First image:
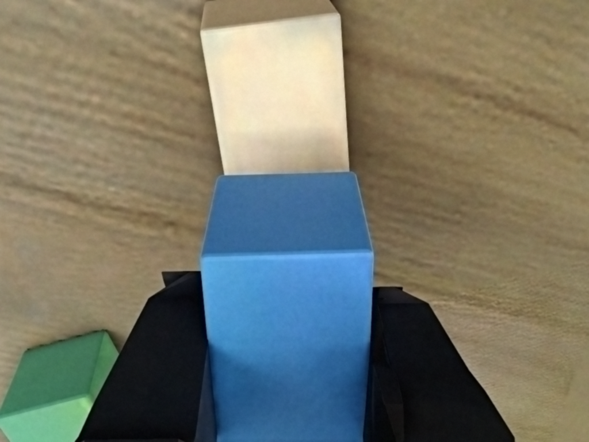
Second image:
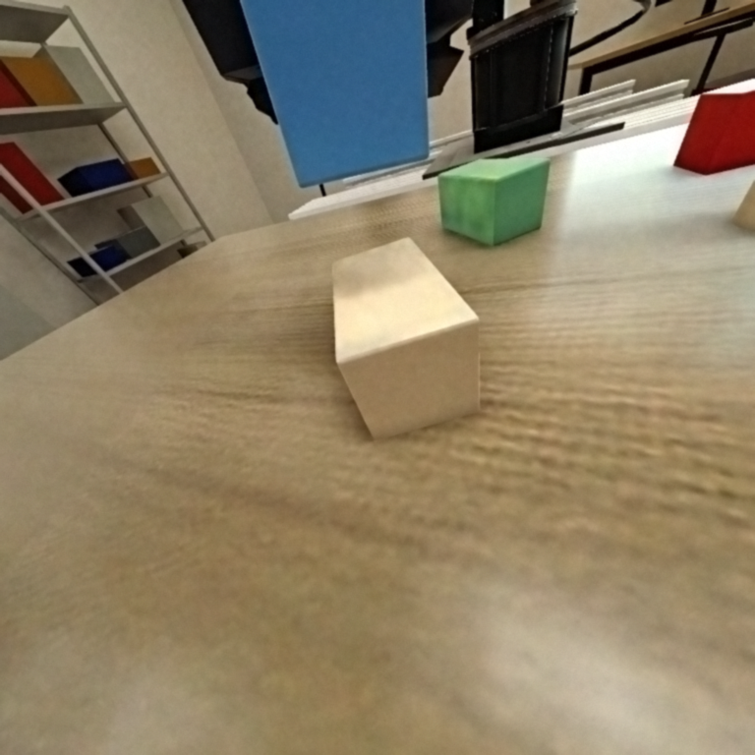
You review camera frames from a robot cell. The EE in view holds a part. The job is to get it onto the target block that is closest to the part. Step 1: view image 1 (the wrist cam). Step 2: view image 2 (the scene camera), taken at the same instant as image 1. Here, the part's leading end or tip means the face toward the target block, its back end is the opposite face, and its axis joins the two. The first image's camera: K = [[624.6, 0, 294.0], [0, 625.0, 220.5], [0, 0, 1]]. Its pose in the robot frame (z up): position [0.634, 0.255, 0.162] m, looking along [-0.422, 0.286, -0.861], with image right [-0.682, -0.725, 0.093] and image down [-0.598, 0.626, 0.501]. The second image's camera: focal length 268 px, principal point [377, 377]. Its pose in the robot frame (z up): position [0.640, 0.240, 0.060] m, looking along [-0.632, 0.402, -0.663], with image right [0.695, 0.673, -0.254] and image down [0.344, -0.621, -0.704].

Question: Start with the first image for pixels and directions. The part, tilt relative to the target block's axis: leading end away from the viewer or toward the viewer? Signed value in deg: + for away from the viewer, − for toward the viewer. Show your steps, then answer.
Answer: Leading end at [291, 293]
20 mm back along its center line: [292, 358]
If it were straight, that would be at [300, 358]
The difference has a component of 1.2 px toward the viewer
At about 4.02 px/mm, that's 1.2 / 4.02 = 0.3 mm
Its back end leans asin(0.3 / 20) = 1° that way, so its leading end points away from the viewer
=> +1
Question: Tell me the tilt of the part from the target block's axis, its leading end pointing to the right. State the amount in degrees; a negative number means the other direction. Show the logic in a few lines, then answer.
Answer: Leading end at [291, 293]
20 mm back along its center line: [292, 358]
If it were straight, that would be at [300, 358]
The difference has a component of 8.5 px to the left
At about 5.36 px/mm, that's 8.5 / 5.36 = 1.6 mm
Its back end leans asin(1.6 / 20) = 5° that way, so its leading end points to the right
=> +5
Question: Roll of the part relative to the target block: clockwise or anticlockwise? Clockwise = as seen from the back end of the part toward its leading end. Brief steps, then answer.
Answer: Across its leading end, its midline runs from [225, 294] to [356, 293]
Matched to the target block, that would run from [226, 299] to [356, 288]
So it's rolled about 5° clockwise
=> clockwise
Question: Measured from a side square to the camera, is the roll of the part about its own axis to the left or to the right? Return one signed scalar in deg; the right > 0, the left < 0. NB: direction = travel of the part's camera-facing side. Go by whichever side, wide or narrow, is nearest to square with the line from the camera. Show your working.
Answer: Across its leading end, its midline runs from [225, 294] to [356, 293]
Square to the camera, that would run from [225, 294] to [356, 292]
So it's rolled about 0°
=> 0
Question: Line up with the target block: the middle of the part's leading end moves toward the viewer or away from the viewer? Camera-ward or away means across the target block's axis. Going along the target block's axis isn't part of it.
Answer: toward
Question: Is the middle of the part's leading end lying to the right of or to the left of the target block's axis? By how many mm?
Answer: 3.9 mm left
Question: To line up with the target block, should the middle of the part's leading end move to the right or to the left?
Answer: right
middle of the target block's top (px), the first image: [285, 153]
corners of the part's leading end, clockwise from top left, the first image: [216, 171], [364, 170], [351, 392], [232, 393]
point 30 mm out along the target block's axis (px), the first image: [298, 217]
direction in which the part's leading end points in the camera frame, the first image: [-0.01, -0.50, 0.87]
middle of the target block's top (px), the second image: [382, 280]
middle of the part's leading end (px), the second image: [359, 162]
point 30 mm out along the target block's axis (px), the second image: [347, 141]
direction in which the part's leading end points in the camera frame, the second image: [0.18, 0.72, 0.67]
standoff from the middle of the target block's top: 24.7 mm
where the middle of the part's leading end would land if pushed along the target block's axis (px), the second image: [381, 253]
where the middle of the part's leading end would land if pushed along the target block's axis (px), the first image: [282, 234]
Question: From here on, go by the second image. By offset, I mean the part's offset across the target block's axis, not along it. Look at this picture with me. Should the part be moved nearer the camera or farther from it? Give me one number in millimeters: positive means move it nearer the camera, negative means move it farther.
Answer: +21.7 mm
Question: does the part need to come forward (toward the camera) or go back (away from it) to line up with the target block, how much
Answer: forward, 21.7 mm
